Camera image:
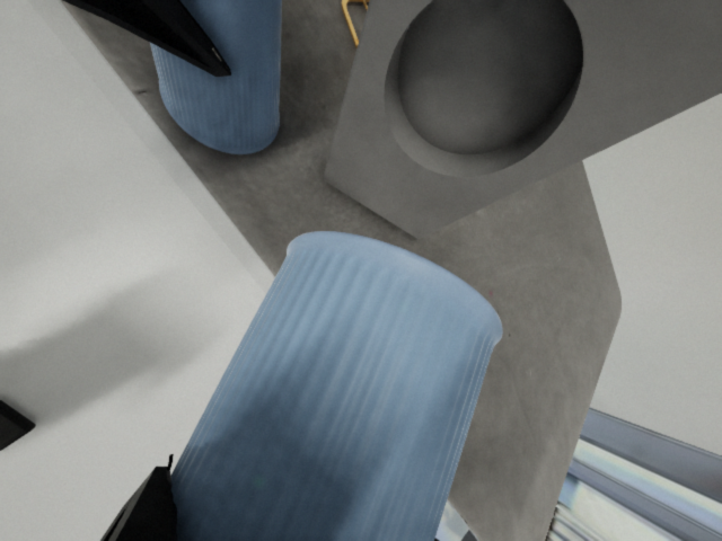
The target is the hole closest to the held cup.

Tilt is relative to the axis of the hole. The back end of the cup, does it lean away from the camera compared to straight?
No
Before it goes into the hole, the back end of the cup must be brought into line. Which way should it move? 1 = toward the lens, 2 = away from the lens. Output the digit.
2
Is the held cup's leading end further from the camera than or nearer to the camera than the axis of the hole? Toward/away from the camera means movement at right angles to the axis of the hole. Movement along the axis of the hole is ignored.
further
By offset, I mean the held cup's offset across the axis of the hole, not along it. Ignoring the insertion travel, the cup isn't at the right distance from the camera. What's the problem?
It's too far from the camera.
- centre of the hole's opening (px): (462, 110)
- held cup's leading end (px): (381, 301)
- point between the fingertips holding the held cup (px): (276, 483)
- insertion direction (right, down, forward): [0.41, -0.87, 0.26]
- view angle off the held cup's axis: 70.8 deg
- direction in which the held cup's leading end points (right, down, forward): [0.41, -0.81, 0.41]
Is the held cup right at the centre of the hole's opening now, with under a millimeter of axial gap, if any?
no
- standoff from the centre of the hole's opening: 105.6 mm
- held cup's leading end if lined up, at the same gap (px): (382, 298)
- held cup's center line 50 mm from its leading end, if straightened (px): (326, 430)
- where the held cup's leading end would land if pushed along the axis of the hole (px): (457, 122)
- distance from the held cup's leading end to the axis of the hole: 6.3 mm
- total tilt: 9.3 deg
